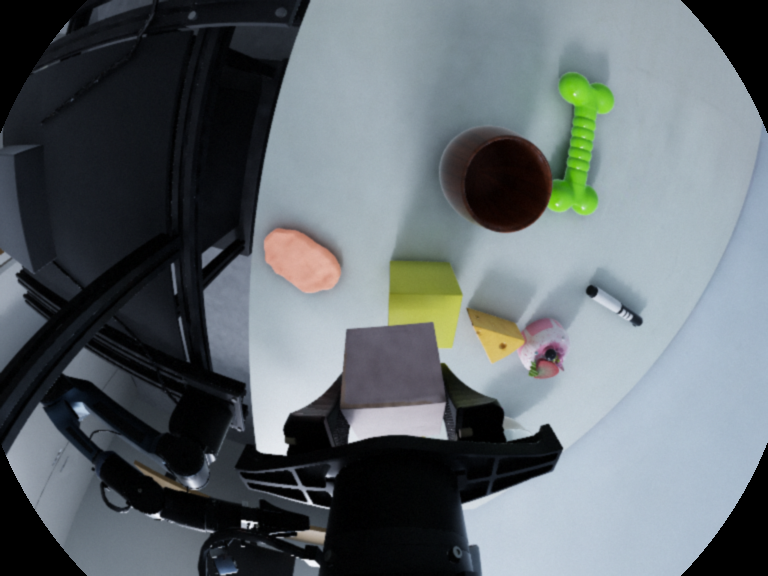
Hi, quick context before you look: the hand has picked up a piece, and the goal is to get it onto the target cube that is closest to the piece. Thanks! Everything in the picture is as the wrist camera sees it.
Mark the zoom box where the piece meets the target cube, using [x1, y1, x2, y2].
[240, 210, 510, 480]
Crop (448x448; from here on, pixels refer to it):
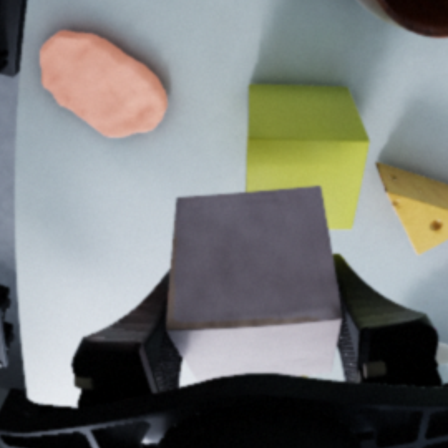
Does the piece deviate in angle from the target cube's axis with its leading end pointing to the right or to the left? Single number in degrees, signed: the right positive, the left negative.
-1
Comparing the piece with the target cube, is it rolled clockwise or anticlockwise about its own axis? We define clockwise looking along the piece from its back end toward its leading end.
anticlockwise
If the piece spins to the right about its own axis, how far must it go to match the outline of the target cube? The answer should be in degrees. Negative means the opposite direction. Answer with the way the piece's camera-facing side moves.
7
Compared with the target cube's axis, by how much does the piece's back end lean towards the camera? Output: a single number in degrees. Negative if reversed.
-11
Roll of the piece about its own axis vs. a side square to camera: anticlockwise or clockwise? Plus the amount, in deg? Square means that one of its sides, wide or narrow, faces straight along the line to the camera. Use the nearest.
anticlockwise, 3°
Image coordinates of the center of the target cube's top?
(304, 188)
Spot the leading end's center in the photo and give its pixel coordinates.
(253, 233)
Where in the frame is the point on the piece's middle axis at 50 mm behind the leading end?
(258, 334)
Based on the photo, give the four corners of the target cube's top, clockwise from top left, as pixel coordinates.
(247, 137), (371, 140), (352, 230), (244, 230)
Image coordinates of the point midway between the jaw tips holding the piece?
(256, 284)
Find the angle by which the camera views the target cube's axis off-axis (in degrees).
39°
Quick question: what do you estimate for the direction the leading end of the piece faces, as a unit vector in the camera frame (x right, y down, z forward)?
[-0.02, -0.67, 0.74]
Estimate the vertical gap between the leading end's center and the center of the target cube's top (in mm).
33.0 mm
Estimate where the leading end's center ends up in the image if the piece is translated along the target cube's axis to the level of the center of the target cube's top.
(253, 188)
